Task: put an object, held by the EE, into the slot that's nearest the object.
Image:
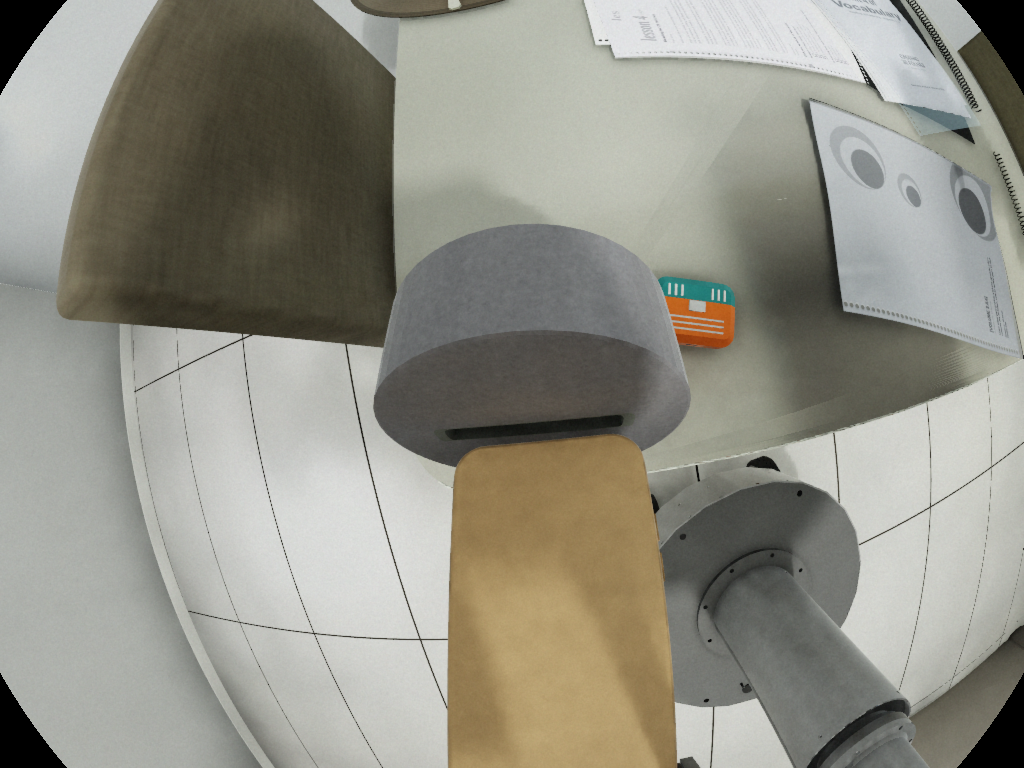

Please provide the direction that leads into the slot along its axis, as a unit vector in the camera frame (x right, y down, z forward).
[0.00, -0.86, 0.50]

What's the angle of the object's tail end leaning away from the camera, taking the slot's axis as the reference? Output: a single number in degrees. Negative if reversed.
-6

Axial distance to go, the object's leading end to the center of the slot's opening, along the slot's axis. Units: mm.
8.2 mm

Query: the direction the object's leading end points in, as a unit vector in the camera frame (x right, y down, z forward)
[-0.02, -0.81, 0.59]

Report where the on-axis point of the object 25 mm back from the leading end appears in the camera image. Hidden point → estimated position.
(550, 501)

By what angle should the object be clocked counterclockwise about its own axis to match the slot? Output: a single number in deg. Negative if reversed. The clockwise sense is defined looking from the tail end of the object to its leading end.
2

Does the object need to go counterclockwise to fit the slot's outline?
Yes

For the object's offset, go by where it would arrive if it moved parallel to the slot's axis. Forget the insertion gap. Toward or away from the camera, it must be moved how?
Away from the camera

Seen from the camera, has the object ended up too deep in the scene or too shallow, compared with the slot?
Too shallow

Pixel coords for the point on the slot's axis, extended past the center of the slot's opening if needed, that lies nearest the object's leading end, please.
(533, 446)

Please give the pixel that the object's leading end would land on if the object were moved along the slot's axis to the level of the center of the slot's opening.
(546, 425)

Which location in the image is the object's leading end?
(547, 443)

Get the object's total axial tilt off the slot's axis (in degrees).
6
